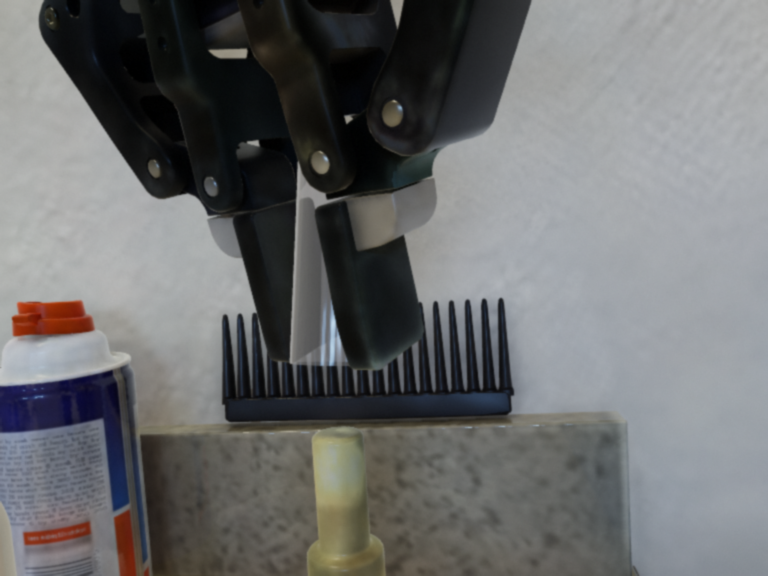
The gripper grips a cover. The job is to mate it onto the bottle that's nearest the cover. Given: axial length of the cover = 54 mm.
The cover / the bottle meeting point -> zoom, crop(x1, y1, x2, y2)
crop(240, 280, 420, 460)
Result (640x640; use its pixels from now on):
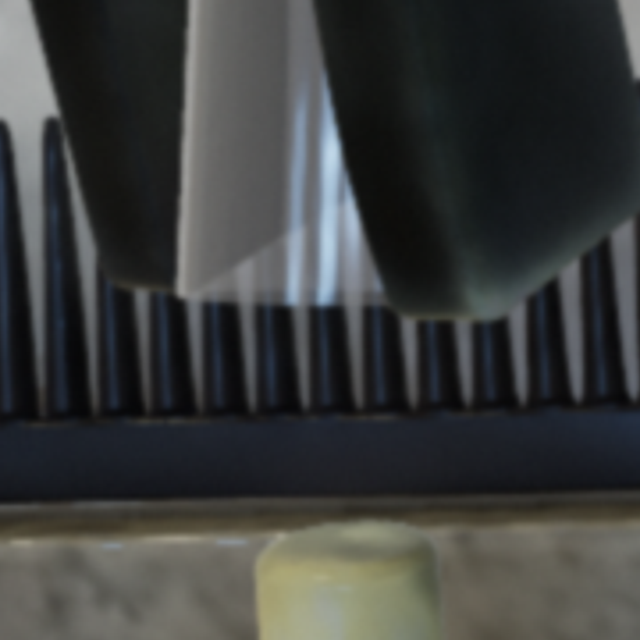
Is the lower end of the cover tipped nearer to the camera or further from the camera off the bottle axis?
Nearer
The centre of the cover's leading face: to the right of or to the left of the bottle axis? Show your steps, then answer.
Lower end at x=339, y=297, bottle at x=346, y=543
Gap along the axis ≈ 15.9 mm
Pushed straight on, it lands at x=355, y=532
Its miss has a component of 9.9 px to the right
Scale that way ≈ 15.17 px/mm
Offset = 9.9 / 15.17 = 0.7 mm
Answer: Right
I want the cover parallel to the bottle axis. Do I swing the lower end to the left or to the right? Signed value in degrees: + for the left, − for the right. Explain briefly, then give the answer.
Lower end at x=339, y=297
10 mm back along its center line: x=341, y=146
If it were straight, that would be at x=328, y=148
The difference has a component of 13.3 px to the right
At about 15.15 px/mm, that's 13.3 / 15.15 = 0.9 mm
Its rear end leans asin(0.9 / 10) = 5° that way, so its lower end points to the left
Answer: -5
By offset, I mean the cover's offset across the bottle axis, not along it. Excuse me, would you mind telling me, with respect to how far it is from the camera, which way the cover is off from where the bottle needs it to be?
Too far from the camera
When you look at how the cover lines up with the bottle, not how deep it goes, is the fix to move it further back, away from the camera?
No
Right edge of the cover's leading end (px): x=499, y=299
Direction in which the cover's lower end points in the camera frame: [-0.01, 1.00, -0.08]
